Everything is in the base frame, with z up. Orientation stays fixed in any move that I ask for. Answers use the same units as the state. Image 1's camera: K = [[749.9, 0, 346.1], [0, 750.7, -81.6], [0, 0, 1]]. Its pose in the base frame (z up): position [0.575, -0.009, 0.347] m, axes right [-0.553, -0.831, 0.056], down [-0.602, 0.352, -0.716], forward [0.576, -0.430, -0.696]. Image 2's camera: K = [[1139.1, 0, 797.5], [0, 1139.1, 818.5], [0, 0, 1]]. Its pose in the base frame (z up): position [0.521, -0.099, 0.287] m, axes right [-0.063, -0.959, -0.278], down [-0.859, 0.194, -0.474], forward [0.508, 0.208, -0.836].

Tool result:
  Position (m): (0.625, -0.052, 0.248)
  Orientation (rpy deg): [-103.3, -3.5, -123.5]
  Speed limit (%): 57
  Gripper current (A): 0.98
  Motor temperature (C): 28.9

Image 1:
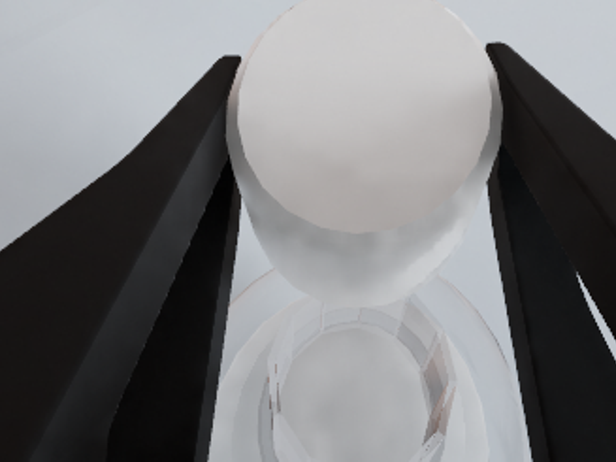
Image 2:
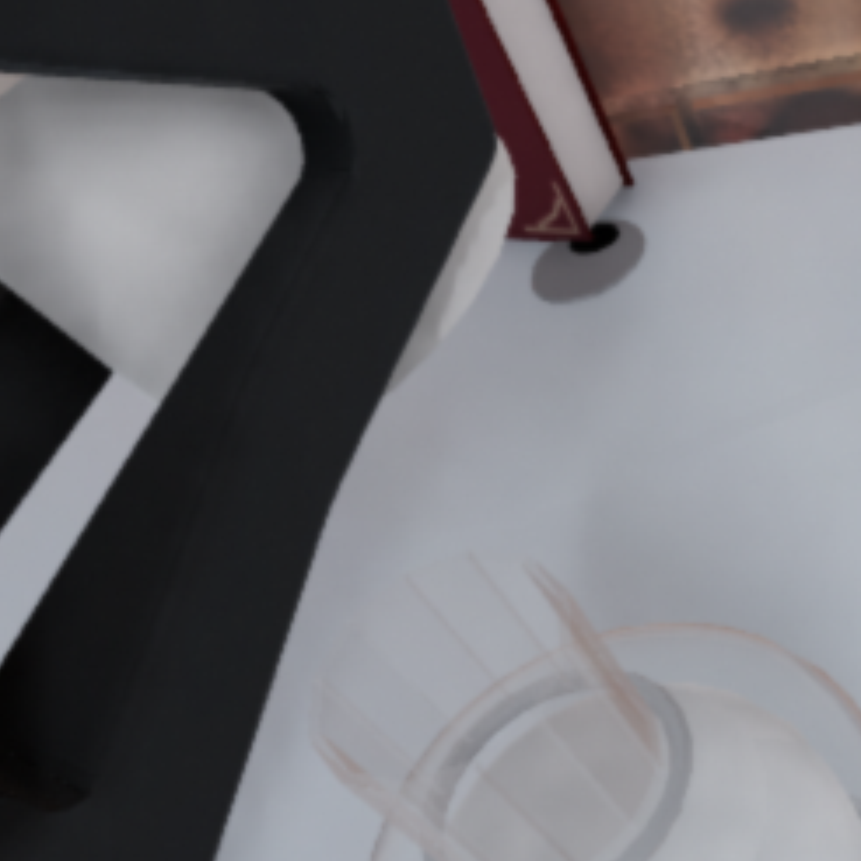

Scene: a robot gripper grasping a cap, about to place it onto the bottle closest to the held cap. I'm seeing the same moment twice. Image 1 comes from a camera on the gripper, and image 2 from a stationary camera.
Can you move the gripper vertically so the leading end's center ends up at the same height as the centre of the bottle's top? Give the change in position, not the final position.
(0.000, 0.000, -0.033)
